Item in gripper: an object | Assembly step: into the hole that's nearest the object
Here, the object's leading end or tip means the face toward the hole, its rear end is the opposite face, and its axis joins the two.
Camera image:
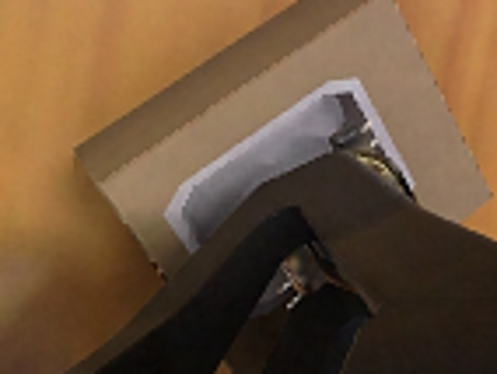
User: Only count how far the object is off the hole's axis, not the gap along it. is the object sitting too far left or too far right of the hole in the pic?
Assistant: too far right
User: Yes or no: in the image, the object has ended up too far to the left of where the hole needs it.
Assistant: No
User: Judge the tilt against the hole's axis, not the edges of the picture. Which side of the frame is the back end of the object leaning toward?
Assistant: Right
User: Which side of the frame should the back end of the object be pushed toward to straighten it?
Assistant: Left
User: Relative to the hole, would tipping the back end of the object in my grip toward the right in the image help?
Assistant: No
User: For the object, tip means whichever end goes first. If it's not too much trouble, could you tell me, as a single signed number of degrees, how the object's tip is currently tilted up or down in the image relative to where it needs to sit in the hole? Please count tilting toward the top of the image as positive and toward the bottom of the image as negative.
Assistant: -5°
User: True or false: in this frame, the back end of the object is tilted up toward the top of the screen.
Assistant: True
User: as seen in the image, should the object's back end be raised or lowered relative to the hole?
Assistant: it should be lowered.
